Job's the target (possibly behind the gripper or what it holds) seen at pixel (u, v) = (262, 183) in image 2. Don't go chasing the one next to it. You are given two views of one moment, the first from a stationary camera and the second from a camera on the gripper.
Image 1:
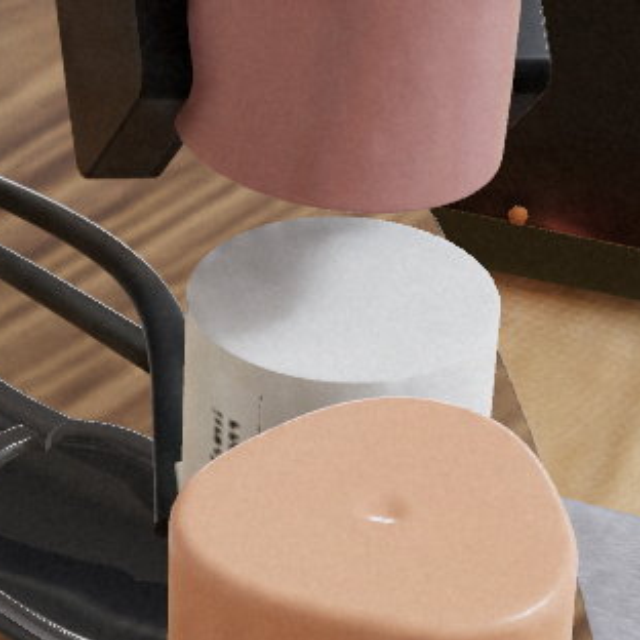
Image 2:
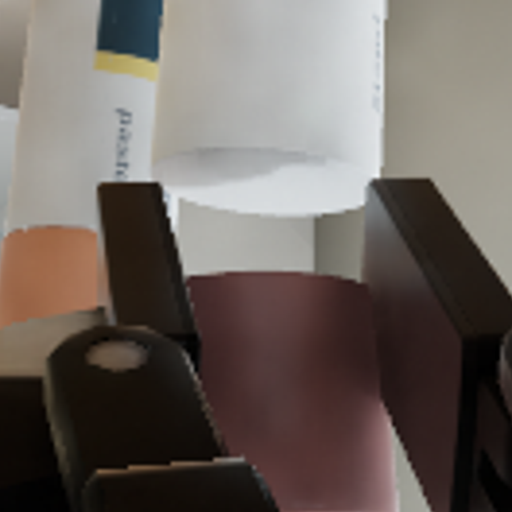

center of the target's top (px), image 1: [342, 295]
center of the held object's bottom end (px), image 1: [337, 135]
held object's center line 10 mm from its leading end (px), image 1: [354, 26]
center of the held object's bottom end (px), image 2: [255, 298]
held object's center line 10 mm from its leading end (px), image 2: [259, 388]
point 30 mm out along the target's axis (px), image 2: [247, 444]
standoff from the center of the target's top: 14 mm
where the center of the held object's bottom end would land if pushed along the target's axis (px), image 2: [262, 177]
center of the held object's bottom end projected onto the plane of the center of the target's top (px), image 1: [329, 280]

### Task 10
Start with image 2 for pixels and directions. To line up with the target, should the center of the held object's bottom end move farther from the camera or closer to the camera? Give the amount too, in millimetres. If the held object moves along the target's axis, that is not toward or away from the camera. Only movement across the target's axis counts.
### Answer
3 mm farther

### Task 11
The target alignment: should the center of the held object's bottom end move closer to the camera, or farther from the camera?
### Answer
farther

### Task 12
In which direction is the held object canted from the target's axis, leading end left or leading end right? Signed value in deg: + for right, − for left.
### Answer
-6

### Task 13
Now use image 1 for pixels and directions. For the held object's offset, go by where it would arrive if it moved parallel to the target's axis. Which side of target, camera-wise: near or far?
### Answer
Far.
